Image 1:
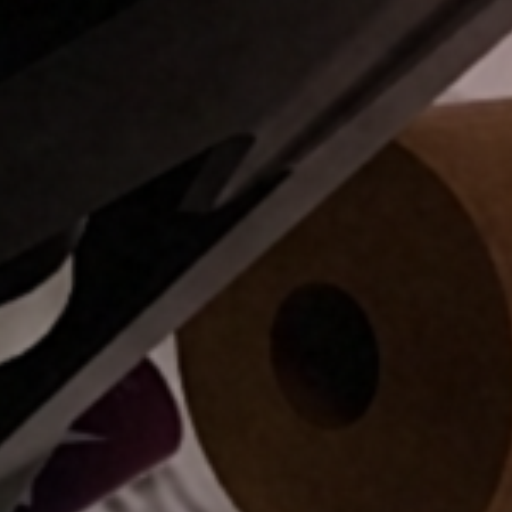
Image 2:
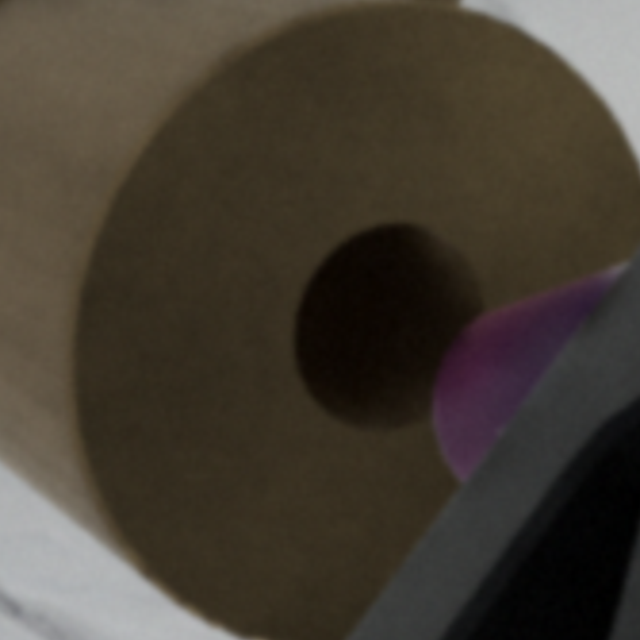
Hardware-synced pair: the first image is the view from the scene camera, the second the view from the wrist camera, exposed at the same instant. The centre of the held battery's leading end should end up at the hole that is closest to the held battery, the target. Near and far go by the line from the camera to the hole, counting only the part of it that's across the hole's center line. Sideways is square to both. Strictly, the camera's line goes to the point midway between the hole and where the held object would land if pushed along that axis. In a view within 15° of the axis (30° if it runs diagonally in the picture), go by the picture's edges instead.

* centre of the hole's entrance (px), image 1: (322, 356)
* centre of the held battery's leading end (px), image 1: (144, 392)
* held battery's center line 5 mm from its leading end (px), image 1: (89, 425)
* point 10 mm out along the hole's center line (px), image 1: (224, 375)
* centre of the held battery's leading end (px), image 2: (515, 410)
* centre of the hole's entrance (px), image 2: (391, 327)
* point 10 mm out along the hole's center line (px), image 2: (469, 360)
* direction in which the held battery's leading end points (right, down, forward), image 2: [-0.56, 0.30, 0.77]
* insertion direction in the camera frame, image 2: [-0.55, -0.03, 0.83]
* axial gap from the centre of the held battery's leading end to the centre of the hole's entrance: 19.2 mm
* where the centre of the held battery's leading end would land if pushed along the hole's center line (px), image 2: (359, 340)
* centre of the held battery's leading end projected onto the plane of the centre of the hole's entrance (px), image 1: (340, 353)
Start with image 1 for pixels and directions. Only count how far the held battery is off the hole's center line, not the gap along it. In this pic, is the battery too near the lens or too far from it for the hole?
Too near
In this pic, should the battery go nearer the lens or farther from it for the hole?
Farther
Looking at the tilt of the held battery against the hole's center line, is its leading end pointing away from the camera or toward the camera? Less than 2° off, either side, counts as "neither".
toward
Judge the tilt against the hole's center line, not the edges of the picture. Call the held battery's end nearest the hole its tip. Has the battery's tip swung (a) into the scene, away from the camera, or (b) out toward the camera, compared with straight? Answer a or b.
b
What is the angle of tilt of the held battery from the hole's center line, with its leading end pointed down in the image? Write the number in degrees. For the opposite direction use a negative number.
-17.6
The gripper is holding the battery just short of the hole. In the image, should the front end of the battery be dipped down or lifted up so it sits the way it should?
down
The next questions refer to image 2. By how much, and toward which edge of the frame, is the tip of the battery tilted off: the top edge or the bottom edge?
18.5° toward the bottom edge
